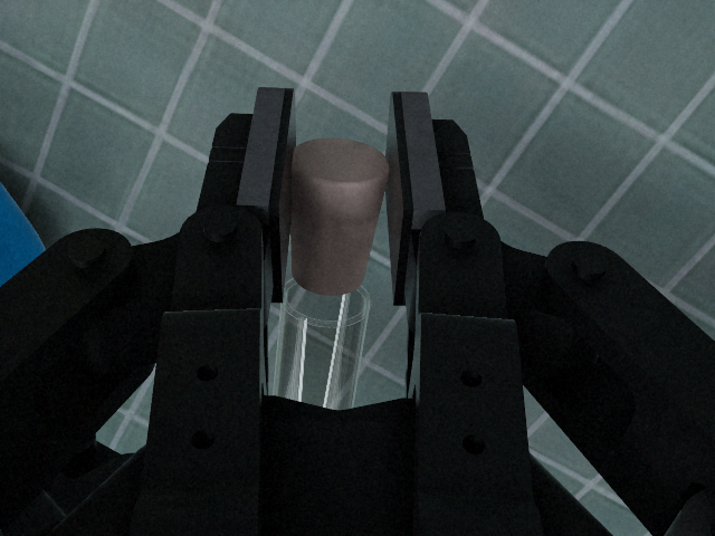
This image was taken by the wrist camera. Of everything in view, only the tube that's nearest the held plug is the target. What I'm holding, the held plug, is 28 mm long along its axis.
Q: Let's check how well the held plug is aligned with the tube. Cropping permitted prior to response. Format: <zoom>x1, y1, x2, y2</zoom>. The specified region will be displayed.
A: <zoom>190, 80, 480, 370</zoom>
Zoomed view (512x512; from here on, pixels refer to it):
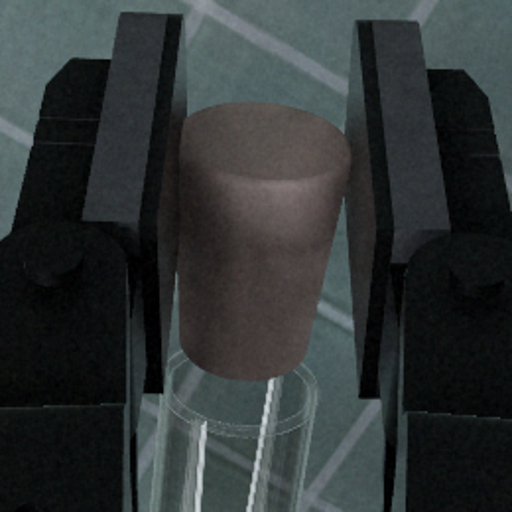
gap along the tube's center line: 4.3 mm
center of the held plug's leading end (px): [243, 345]
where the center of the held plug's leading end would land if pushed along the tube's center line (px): [239, 374]
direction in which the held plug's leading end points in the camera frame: [-0.11, 0.82, 0.57]
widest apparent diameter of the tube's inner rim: 139 px
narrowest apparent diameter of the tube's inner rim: 78 px

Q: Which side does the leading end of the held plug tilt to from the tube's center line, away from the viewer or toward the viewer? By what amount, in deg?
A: away, 3°

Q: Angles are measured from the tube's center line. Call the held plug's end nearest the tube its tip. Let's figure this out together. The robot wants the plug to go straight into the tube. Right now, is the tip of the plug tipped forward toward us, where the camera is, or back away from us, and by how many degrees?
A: Back away from us, 3 degrees.

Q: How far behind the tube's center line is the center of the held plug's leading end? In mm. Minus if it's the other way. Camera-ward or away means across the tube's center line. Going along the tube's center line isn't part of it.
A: 1.7

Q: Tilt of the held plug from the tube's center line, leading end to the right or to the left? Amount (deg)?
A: right, 1°
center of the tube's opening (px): [240, 382]
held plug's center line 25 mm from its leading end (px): [262, 159]
